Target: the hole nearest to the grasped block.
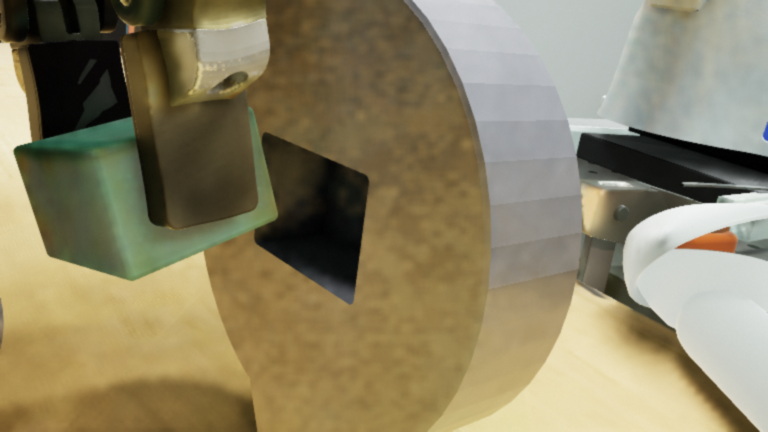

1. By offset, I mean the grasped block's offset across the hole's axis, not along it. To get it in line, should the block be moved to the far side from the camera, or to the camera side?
To the camera side, 12.4 mm.

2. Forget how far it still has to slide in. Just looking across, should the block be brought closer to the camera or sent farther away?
closer

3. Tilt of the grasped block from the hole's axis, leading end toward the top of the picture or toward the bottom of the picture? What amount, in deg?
14 degrees up

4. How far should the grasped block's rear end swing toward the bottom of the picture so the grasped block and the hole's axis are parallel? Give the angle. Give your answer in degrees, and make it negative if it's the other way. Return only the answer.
-14
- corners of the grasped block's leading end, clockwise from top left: [160, 108], [255, 104], [282, 219], [186, 206]
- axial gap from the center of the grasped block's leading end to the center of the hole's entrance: 15.0 mm
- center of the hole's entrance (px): [304, 213]
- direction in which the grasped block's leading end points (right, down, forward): [0.67, -0.33, 0.66]

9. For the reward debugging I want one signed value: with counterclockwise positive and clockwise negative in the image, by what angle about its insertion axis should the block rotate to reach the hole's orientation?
-12°
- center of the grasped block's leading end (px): [217, 160]

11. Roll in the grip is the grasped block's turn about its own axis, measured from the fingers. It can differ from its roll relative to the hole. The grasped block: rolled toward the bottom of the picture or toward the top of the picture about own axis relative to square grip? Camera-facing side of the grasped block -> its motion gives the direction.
up
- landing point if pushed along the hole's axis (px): [272, 158]

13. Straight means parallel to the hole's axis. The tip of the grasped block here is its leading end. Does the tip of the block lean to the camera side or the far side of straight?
It leans to the far side, by 5°.

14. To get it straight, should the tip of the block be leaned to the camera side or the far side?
Lean it 5° to the camera side.
